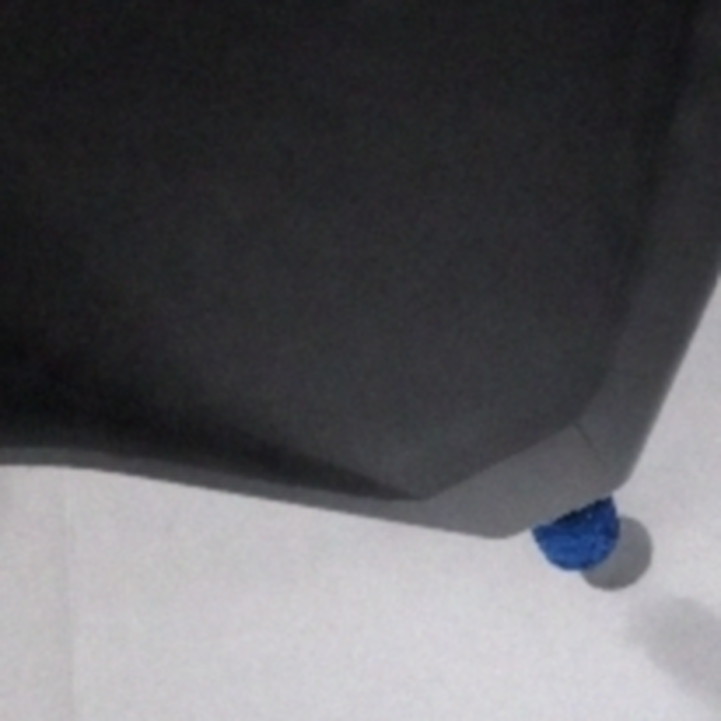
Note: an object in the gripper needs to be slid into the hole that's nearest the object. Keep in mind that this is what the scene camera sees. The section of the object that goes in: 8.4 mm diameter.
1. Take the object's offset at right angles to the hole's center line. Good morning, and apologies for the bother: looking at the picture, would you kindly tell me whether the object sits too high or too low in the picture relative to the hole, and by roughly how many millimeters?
Too low, by 3 mm
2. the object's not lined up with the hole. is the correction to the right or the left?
to the right
